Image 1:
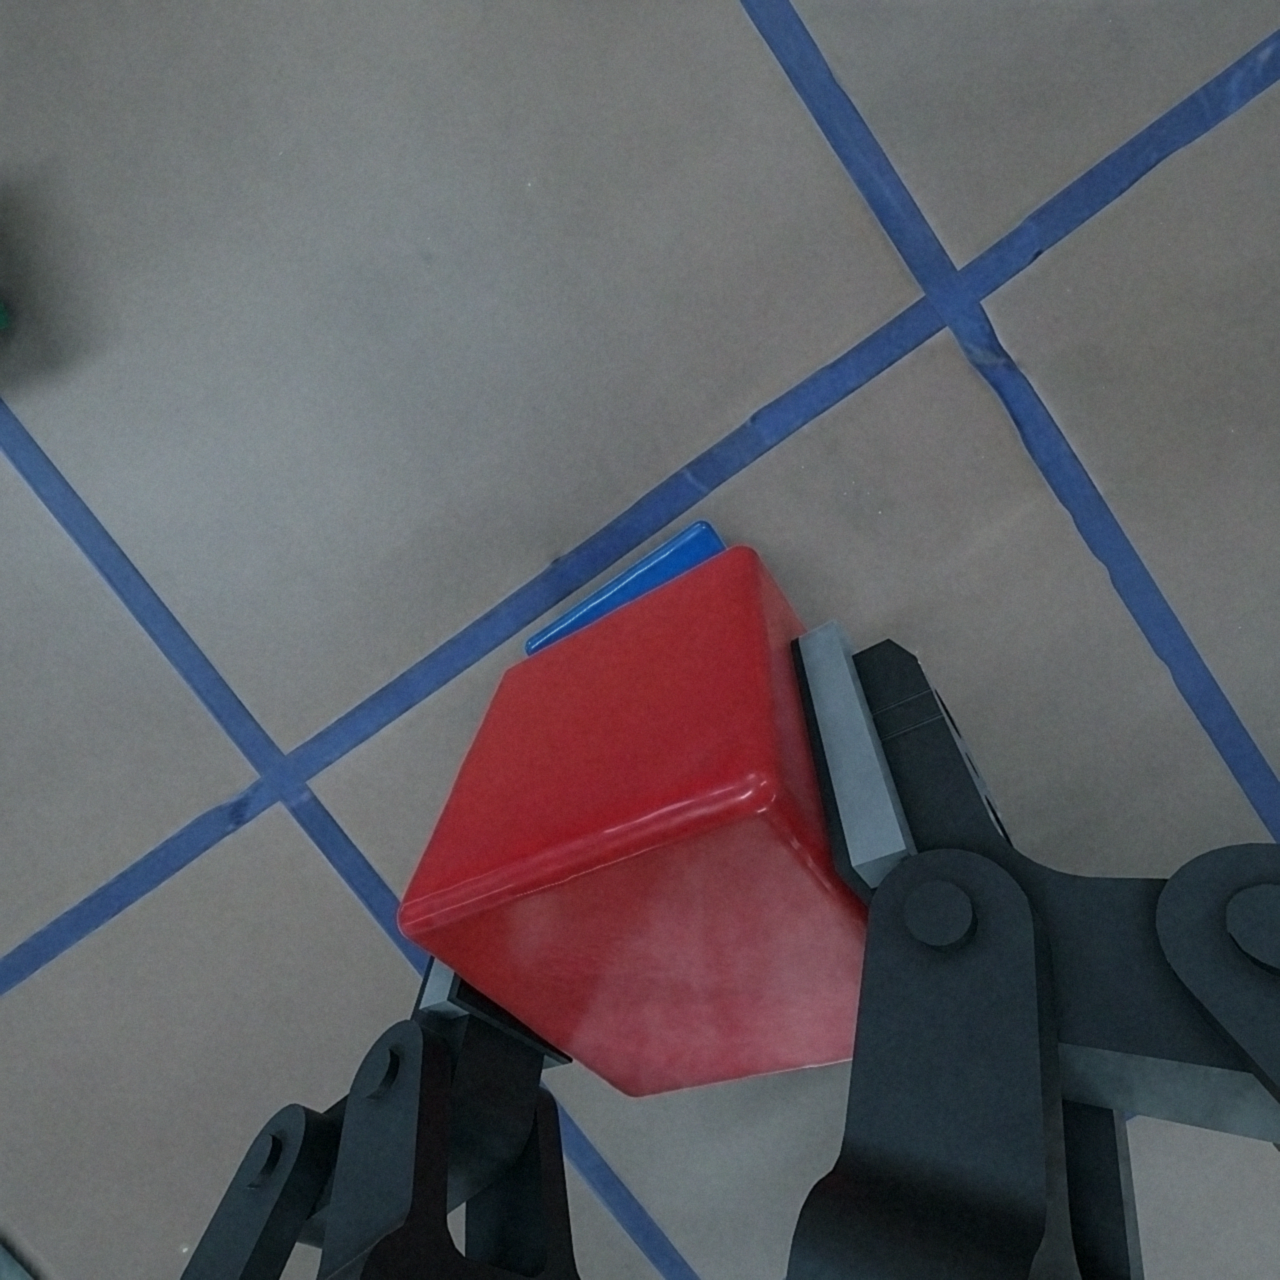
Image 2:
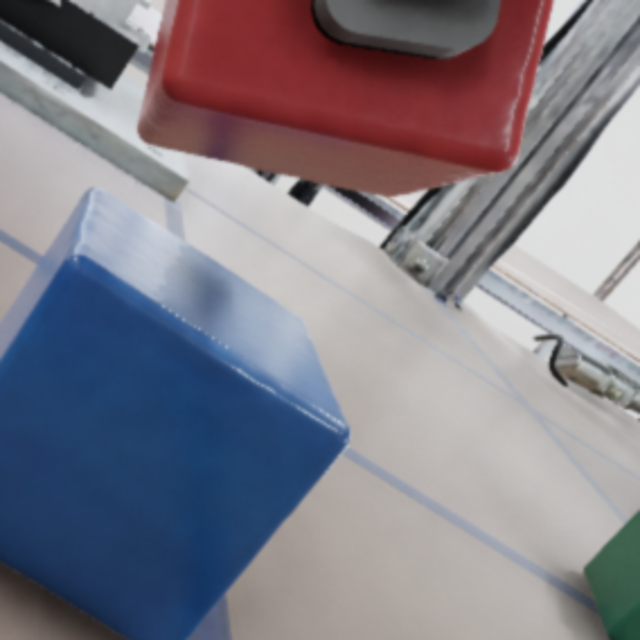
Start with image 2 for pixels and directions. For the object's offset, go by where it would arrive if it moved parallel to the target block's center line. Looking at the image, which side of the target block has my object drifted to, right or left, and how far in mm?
Left, 1 mm
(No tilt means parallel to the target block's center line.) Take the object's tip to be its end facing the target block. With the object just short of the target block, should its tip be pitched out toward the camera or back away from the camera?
Back away from the camera
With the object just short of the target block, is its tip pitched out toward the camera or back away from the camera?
Out toward the camera
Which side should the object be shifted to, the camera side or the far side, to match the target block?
The far side, 2 mm.
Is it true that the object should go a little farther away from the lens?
Yes
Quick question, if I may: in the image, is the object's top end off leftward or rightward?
It is off 23.1° leftward.
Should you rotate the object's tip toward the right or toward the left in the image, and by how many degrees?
Toward the left, 23.1°
